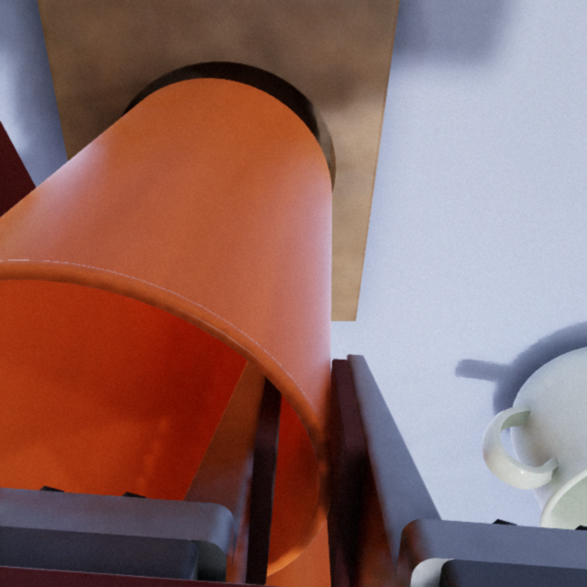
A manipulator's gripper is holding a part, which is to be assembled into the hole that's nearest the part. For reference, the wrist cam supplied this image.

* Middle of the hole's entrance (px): [224, 174]
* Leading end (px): [220, 189]
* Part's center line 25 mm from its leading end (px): [201, 231]
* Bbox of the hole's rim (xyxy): [110, 61, 336, 265]
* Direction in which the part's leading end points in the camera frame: [0.11, -0.58, 0.80]
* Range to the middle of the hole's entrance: 20.6 cm
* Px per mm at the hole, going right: 3.2
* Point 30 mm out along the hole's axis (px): [221, 224]
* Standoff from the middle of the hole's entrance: 10.1 mm
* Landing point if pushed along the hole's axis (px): [221, 174]
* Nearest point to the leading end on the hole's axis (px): [223, 190]
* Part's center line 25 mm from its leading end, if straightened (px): [217, 234]
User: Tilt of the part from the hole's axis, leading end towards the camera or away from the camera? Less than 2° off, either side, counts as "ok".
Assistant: ok
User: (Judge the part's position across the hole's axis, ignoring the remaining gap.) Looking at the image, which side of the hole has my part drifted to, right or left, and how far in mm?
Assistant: Left, 1.0 mm
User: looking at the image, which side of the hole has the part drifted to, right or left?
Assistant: left
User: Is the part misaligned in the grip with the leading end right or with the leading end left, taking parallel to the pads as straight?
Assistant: Right
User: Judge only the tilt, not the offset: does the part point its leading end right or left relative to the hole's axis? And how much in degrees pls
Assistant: 10° right
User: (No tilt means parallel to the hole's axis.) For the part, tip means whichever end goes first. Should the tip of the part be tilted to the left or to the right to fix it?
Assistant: The tip should be tilted to the left.
